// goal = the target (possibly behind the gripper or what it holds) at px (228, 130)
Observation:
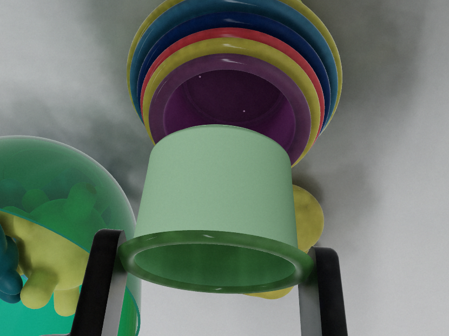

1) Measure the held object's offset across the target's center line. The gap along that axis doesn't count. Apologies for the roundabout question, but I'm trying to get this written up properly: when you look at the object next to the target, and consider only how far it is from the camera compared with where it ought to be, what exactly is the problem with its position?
It's too close to the camera

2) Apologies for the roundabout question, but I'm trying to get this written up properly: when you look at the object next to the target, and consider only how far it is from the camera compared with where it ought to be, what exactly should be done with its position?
Move it farther from the camera

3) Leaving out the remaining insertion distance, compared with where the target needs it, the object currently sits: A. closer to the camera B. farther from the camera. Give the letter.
A

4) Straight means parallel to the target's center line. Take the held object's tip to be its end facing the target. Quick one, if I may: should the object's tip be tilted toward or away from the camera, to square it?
Away

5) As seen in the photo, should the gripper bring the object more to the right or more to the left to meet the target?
It should bring it more to the right.

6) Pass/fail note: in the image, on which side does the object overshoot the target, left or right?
Left

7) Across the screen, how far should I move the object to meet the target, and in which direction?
1.4 mm to the right

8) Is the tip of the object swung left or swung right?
It's swung left.

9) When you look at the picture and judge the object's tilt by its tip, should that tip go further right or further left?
The tip should go further right.
